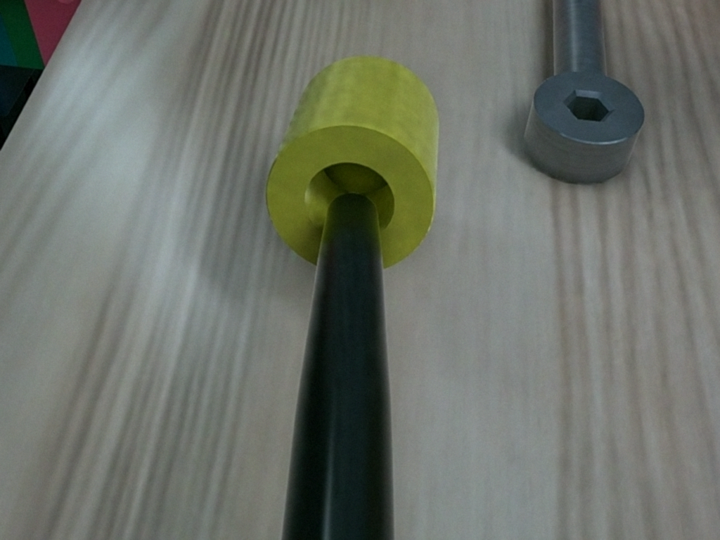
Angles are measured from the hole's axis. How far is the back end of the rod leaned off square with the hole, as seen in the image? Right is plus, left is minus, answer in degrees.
5.3°
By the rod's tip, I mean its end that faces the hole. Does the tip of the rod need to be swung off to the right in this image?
Yes.
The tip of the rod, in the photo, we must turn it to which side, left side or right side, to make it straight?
right
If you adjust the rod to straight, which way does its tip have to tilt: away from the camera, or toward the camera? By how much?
Away from the camera, 2.6 degrees
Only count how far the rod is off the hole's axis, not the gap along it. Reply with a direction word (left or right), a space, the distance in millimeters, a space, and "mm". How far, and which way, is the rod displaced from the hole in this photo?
right 0.6 mm
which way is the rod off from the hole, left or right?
right
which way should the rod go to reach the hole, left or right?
left
